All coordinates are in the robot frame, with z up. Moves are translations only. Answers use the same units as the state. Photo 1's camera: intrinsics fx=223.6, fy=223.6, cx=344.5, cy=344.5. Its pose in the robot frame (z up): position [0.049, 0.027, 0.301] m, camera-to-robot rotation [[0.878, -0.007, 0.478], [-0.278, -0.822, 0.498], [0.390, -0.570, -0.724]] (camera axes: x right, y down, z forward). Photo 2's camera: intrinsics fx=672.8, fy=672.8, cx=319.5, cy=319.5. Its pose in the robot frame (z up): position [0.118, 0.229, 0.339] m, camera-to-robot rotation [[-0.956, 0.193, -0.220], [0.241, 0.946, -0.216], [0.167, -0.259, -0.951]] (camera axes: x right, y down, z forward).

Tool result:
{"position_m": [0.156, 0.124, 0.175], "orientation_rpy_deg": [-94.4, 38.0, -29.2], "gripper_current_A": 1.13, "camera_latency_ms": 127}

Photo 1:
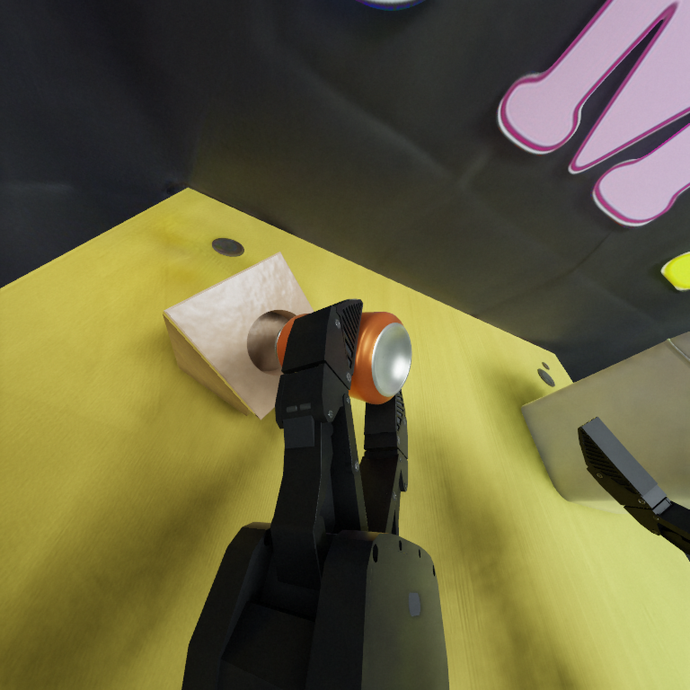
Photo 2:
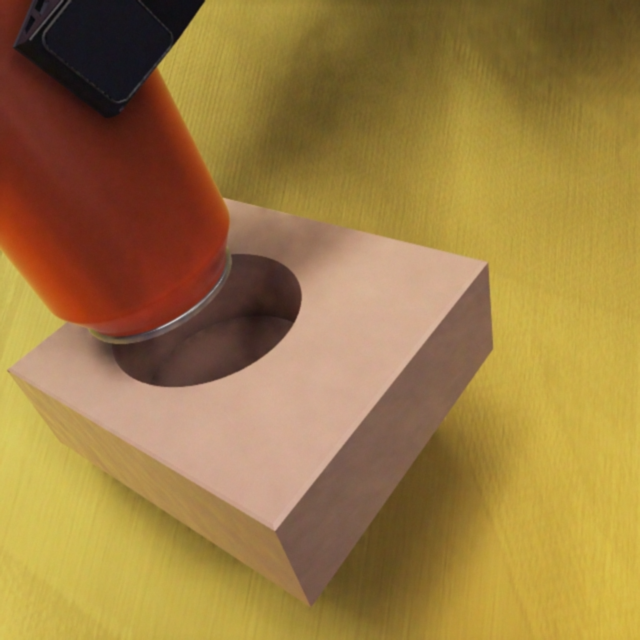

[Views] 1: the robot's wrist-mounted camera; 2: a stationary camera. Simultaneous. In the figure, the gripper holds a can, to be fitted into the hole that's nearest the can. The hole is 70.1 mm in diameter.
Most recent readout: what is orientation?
[-94.4, 38.0, -29.2]

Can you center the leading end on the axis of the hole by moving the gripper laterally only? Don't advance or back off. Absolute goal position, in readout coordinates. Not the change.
[0.145, 0.124, 0.178]
